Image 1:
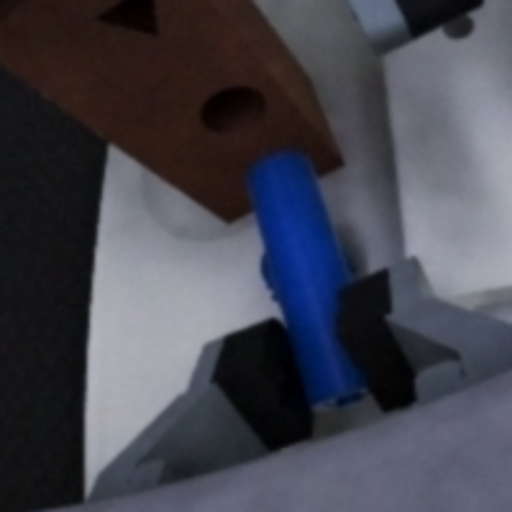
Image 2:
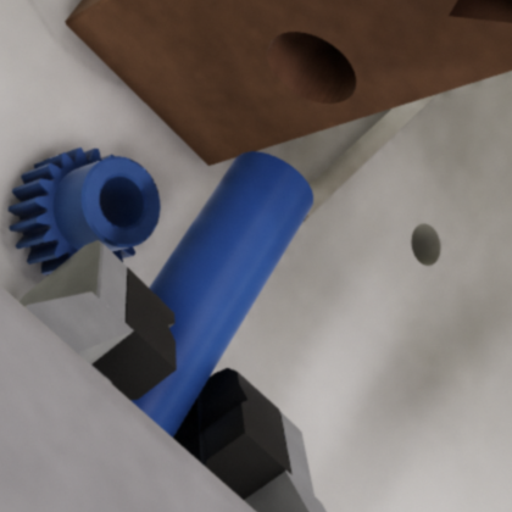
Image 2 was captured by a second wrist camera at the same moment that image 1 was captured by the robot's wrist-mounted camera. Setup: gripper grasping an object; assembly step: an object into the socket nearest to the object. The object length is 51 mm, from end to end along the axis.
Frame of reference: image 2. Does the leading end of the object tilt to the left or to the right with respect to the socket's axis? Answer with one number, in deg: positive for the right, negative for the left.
+2

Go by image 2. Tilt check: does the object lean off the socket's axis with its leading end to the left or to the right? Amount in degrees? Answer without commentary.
right, 2°
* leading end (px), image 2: (274, 180)
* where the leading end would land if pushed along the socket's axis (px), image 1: (257, 103)

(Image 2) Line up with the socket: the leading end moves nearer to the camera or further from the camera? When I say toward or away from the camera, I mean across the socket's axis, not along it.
nearer
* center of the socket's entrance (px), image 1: (233, 111)
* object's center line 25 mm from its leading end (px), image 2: (197, 301)
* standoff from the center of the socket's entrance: 19.7 mm
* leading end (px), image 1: (278, 170)
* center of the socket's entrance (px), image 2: (311, 68)
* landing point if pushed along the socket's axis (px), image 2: (325, 94)

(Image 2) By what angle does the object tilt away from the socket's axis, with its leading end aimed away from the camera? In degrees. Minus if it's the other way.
0

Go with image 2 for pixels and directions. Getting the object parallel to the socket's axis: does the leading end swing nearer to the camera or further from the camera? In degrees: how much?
0°
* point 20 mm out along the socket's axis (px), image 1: (253, 180)
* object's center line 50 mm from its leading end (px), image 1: (349, 399)

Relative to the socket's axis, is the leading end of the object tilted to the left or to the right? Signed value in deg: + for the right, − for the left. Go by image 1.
+1
